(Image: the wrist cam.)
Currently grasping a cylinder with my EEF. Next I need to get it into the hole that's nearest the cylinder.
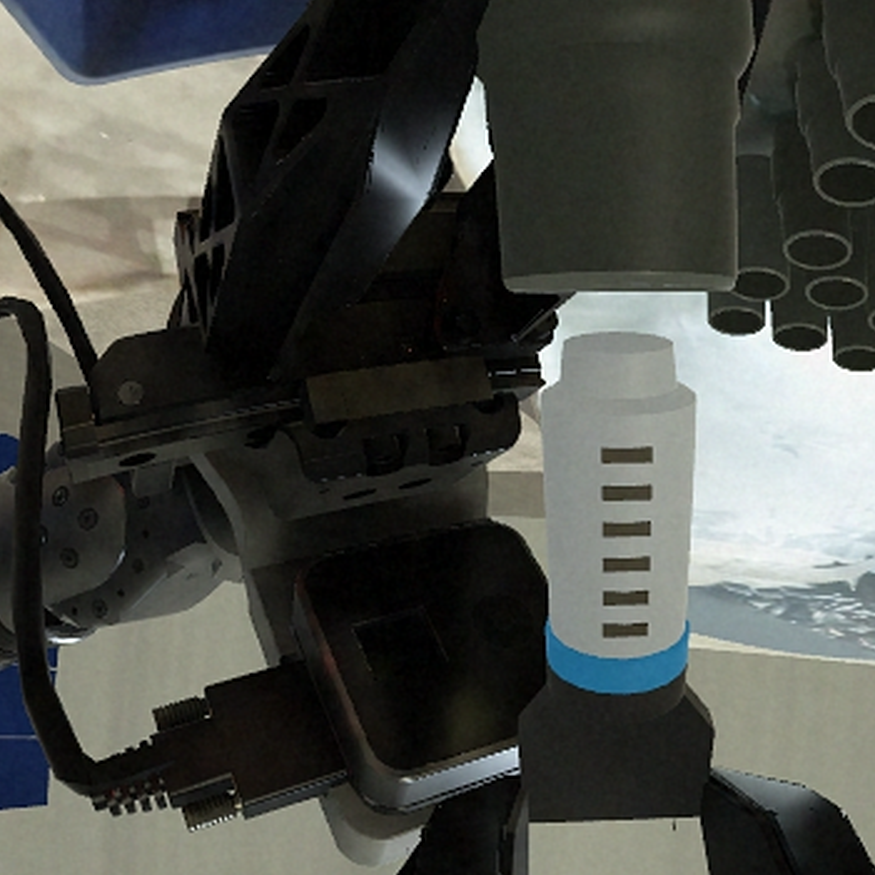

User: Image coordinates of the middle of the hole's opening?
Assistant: [620, 287]
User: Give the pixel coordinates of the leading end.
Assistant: [618, 341]
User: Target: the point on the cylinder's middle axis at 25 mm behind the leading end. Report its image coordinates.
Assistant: [618, 579]
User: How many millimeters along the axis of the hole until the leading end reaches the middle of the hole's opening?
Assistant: 5.1 mm
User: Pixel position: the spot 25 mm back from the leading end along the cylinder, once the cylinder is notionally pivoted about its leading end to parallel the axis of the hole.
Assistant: [623, 597]
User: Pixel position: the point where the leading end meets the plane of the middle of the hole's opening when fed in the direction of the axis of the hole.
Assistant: [615, 287]
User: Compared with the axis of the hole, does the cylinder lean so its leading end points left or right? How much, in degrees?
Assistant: 1.1° right
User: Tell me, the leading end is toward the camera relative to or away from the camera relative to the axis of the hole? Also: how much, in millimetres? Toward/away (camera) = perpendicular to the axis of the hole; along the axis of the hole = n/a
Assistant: Hard to tell from this view: somewhere between 12.0 mm toward and 18.0 mm away. I'd look again from closer, or from another side.
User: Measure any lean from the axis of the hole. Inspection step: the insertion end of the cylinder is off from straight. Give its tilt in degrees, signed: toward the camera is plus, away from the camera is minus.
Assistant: 9.8°
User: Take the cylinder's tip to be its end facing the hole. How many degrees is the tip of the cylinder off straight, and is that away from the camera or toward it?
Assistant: 9.8°, toward the camera
